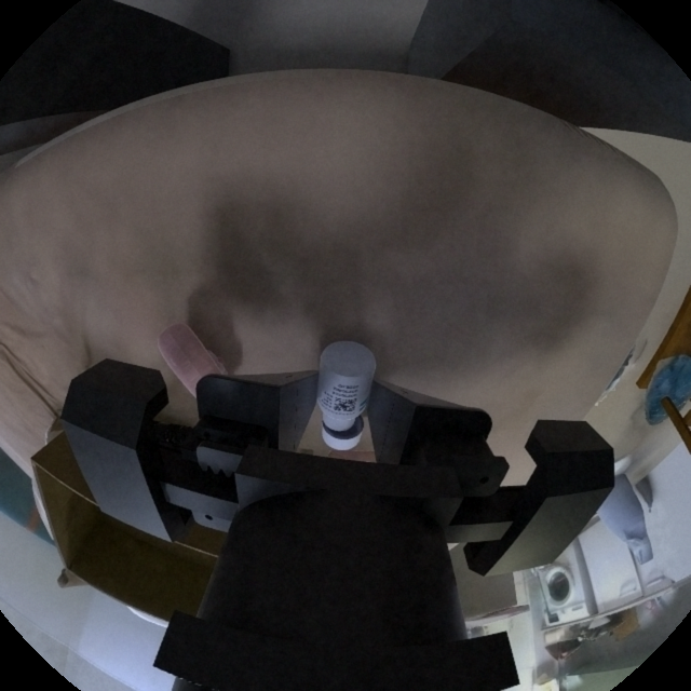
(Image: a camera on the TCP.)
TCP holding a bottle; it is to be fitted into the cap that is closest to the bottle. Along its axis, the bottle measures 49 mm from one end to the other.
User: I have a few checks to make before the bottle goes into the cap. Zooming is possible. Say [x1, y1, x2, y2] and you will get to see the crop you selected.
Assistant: [270, 330, 400, 460]
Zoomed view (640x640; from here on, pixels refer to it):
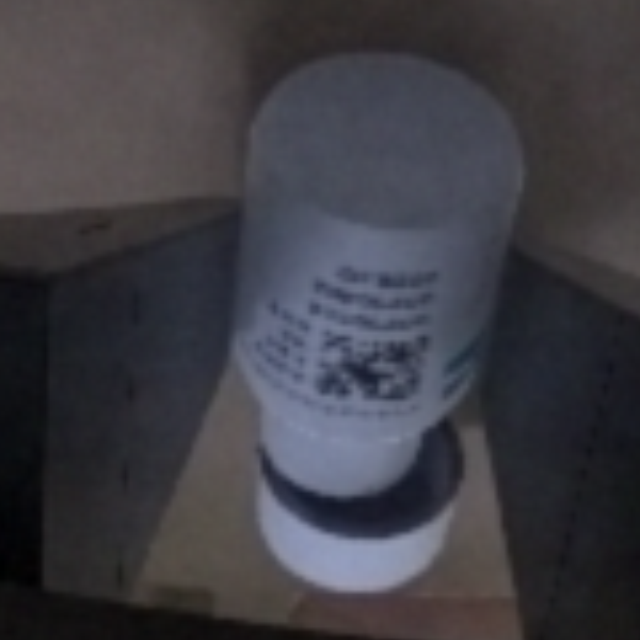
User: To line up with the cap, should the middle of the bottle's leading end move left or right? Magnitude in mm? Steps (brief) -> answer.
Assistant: Leading end at [340, 431], cap at [362, 454]
Gap along the axis ≈ 1.0 mm
Pushed straight in, it lands at [339, 436]
Its miss has a component of 24.9 px left
Scale that way ≈ 8.39 px/mm
Offset = 24.9 / 8.39 = 3.0 mm
Final answer: 3.0 mm right
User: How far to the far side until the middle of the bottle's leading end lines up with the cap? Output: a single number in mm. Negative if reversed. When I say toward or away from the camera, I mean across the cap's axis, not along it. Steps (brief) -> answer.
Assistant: Leading end at [340, 431], cap at [362, 454]
Gap along the axis ≈ 1.0 mm
Pushed straight in, it lands at [339, 436]
Its miss has a component of 14.4 px to the far side
Scale that way ≈ 6.55 px/mm
Offset = 14.4 / 6.55 = 2.2 mm
Final answer: -2.2
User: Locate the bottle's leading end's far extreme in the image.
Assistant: [349, 371]
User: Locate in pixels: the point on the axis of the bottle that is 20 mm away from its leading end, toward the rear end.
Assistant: [358, 323]
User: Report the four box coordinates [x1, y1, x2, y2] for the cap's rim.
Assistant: [273, 387, 450, 527]
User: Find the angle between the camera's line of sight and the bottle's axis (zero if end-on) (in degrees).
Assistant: 37
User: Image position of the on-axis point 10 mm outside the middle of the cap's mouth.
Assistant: [370, 402]
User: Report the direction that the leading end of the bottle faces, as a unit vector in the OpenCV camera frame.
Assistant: [-0.12, 0.77, 0.63]
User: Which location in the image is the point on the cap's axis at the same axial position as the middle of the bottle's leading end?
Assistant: [362, 449]
